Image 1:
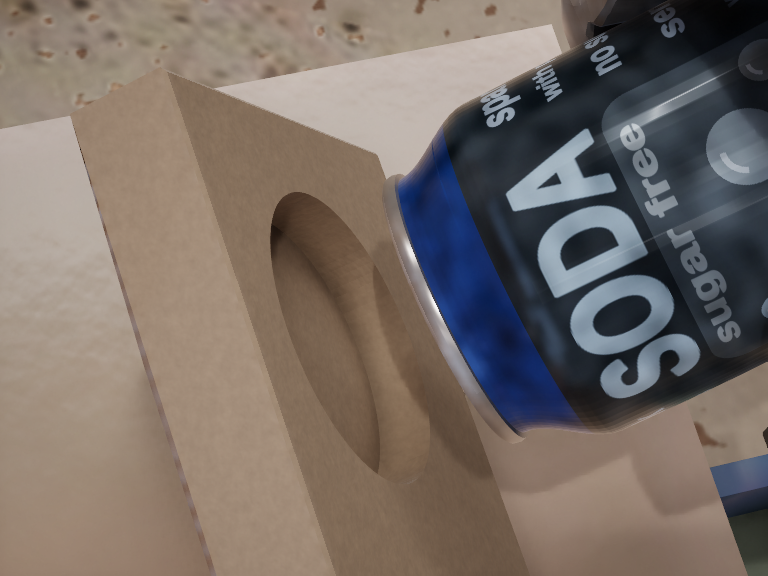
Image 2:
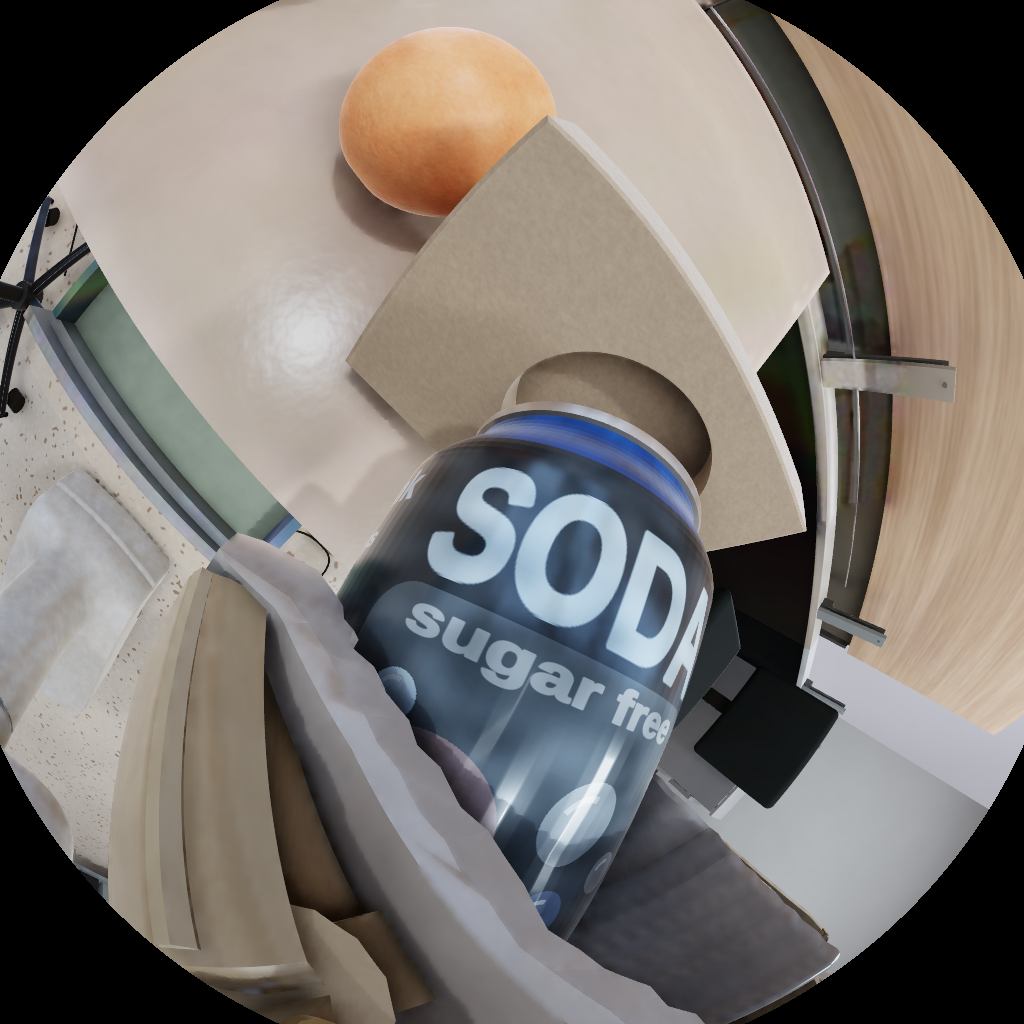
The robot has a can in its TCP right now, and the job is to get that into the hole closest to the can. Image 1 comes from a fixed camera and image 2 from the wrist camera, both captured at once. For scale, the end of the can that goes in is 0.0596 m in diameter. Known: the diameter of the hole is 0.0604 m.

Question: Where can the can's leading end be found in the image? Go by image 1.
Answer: (449, 311)
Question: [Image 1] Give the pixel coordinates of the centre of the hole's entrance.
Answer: (355, 335)
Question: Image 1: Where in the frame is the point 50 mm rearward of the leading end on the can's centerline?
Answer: (698, 191)
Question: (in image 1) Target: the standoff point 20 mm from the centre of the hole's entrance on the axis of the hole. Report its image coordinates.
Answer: (446, 296)
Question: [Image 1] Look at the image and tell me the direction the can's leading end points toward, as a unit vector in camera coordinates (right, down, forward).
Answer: [-0.88, 0.43, 0.20]
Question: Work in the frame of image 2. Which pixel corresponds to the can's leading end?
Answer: (582, 493)
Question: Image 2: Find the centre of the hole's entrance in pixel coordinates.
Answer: (600, 452)
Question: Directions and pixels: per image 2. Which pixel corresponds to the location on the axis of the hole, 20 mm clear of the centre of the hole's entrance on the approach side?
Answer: (579, 505)
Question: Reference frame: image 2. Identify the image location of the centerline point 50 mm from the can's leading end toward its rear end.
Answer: (483, 705)
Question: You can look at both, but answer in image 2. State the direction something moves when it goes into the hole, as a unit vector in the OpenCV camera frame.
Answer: [0.40, -0.72, 0.56]
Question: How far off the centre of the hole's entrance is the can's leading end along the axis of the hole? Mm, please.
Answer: 21 mm
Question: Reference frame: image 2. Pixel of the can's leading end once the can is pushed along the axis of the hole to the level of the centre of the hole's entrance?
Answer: (604, 438)
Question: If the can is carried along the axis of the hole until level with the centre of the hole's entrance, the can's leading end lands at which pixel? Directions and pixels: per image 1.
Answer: (353, 351)
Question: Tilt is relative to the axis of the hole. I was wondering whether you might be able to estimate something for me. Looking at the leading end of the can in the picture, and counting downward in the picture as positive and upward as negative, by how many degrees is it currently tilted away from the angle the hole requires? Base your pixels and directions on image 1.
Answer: +3°
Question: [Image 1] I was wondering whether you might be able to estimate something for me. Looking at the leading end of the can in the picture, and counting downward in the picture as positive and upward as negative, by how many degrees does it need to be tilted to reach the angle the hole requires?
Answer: -3°
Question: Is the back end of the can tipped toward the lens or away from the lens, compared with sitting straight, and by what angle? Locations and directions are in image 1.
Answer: Away from the lens, 7°
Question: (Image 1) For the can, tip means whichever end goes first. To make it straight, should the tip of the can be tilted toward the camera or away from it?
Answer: The tip should be tilted 7° away from the camera.
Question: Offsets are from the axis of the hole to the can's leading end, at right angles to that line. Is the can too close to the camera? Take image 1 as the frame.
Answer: Yes.
